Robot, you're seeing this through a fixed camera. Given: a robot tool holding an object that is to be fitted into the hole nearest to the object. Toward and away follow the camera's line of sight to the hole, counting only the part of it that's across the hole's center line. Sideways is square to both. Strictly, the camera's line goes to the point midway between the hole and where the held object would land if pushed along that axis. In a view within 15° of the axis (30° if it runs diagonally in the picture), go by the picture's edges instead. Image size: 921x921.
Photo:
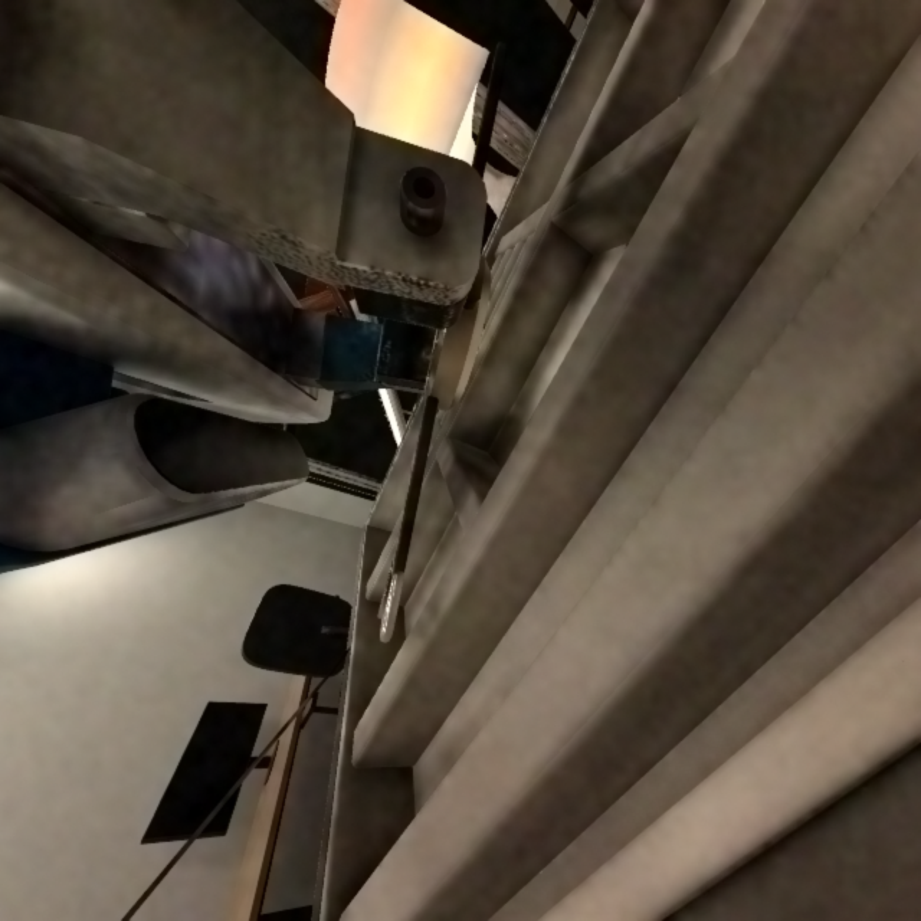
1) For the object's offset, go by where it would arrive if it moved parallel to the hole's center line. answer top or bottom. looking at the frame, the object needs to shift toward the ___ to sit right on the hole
top
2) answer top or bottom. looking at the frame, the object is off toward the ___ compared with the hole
bottom
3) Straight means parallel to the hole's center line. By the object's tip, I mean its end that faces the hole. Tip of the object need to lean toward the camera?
No
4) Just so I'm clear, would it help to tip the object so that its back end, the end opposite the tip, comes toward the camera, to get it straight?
Yes
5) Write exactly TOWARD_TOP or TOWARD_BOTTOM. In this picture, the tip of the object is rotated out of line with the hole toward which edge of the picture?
TOWARD_TOP
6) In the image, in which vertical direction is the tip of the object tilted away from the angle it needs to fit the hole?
Up
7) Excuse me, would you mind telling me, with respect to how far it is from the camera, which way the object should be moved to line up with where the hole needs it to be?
Nearer the camera
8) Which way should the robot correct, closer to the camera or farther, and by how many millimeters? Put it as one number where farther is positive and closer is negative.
-2.0 mm
